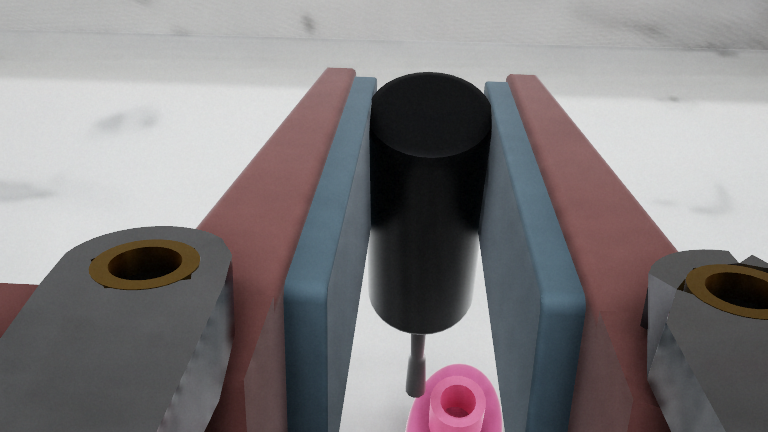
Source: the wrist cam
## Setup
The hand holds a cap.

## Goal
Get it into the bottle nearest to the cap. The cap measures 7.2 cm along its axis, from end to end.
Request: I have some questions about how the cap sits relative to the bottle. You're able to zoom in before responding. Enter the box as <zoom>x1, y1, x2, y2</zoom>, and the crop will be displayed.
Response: <zoom>270, 222, 480, 432</zoom>
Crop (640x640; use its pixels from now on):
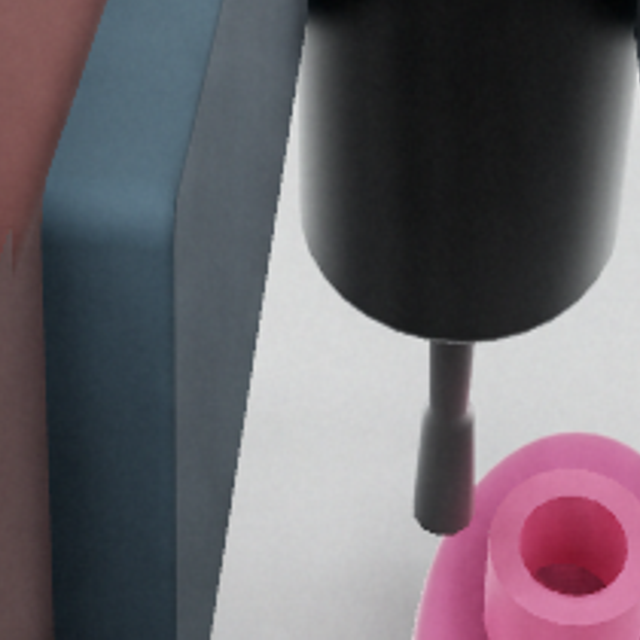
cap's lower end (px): [443, 507]
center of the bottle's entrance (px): [573, 545]
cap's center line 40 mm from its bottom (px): [463, 134]
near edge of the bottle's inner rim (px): [569, 596]
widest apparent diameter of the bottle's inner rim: 109 px
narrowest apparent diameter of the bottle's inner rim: 99 px
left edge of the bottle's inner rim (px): [518, 539]
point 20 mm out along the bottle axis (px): [593, 397]
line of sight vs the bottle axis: 25.6°
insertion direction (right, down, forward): [0.01, 0.62, 0.78]
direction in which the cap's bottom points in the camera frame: [0.01, 0.64, 0.77]
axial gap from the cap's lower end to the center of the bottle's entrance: 7.7 mm
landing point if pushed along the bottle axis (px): [441, 560]

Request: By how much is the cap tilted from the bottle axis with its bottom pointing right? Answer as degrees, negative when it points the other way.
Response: -0.3

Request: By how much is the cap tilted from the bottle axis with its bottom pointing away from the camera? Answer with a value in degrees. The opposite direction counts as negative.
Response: -1.2

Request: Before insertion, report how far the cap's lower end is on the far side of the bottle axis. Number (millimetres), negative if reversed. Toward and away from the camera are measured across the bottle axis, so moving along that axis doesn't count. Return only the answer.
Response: -2.1
